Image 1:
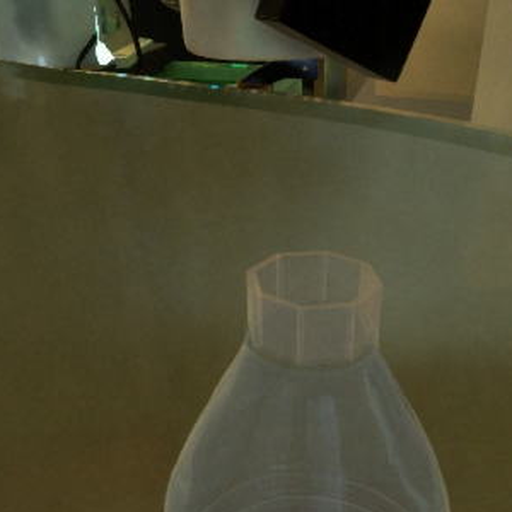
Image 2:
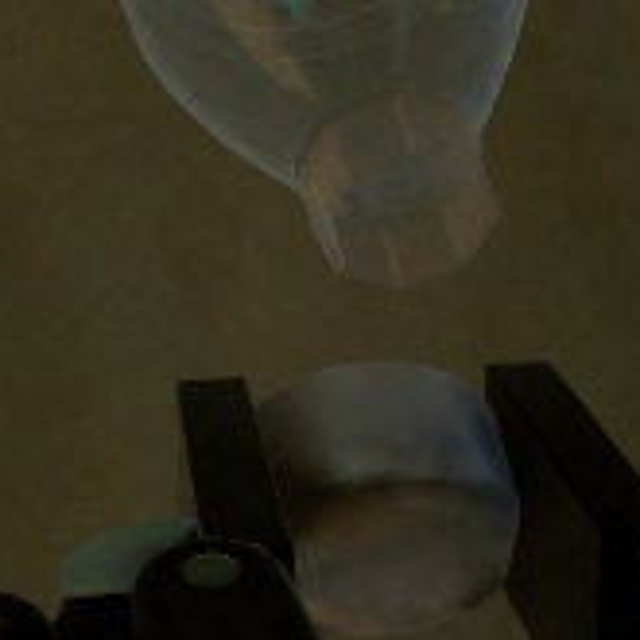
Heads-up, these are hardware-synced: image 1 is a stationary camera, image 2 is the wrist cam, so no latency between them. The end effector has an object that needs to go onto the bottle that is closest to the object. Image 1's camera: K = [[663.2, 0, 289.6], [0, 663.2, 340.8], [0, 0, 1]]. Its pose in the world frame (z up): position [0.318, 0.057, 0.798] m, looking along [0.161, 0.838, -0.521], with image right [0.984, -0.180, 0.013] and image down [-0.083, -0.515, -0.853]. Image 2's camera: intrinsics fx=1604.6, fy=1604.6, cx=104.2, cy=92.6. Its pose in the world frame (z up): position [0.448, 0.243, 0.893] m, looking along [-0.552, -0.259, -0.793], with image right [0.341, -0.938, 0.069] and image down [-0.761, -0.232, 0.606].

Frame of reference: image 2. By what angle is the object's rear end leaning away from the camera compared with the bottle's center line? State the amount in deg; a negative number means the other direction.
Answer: 1
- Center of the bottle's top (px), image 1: x=313, y=277
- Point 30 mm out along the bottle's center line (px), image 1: x=319, y=88
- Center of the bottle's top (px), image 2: x=406, y=221
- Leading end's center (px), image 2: x=363, y=445
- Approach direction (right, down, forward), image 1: [-0.01, 0.85, 0.52]
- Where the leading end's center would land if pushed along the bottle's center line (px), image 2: x=308, y=227

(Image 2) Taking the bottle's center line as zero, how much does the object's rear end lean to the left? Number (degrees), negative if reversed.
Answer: 2

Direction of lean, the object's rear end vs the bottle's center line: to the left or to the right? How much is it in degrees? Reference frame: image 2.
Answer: Left, 2°
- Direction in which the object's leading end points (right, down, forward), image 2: [-0.04, -0.63, 0.78]
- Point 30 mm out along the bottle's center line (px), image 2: x=467, y=409
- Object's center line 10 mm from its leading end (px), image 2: x=379, y=525
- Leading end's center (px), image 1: x=277, y=48
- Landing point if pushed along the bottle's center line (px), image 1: x=276, y=252
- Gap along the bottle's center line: 34 mm

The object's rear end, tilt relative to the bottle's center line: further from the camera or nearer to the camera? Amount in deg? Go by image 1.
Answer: Further, 1°

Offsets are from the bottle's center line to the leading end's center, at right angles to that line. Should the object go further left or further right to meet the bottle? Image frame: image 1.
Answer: right
